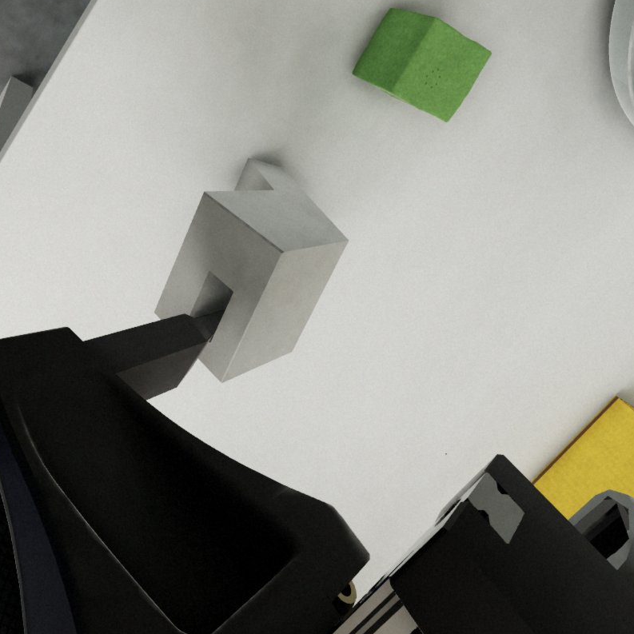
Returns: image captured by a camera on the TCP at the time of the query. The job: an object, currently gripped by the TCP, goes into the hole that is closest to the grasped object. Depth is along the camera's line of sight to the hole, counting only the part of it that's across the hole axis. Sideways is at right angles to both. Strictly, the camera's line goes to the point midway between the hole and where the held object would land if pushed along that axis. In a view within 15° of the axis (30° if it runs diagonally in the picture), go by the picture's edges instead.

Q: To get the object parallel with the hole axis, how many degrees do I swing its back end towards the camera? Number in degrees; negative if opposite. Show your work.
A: If it were straight, the object would be seen about 45° from end-on
It's seen about 44° from end-on
Its back end leans 45 - 44 = 1° nearer to the camera, so its leading end points further from the camera
Answer: -1

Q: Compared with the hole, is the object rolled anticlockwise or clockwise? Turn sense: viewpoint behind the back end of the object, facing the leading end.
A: clockwise

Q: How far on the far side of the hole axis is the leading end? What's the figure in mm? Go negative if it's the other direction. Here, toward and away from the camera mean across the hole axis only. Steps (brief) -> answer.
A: Leading end at [198, 344], hole at [209, 306]
Gap along the axis ≈ 14.0 mm
Pushed straight in, it lands at [227, 334]
Its miss has a component of 9.3 px nearer to the camera
Scale that way ≈ 2.22 px/mm
Offset = 9.3 / 2.22 = 4.2 mm
Answer: -4.2

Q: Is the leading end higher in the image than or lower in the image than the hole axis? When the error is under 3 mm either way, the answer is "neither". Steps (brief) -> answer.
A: Leading end at [198, 344], hole at [209, 306]
Gap along the axis ≈ 14.0 mm
Pushed straight in, it lands at [227, 334]
Its miss has a component of 31.6 px toward the bottom of the picture
Scale that way ≈ 3.12 px/mm
Offset = 31.6 / 3.12 = 10.1 mm
Answer: lower
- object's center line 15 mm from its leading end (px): [163, 356]
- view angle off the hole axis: 43°
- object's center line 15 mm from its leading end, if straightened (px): [163, 356]
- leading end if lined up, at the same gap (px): [180, 314]
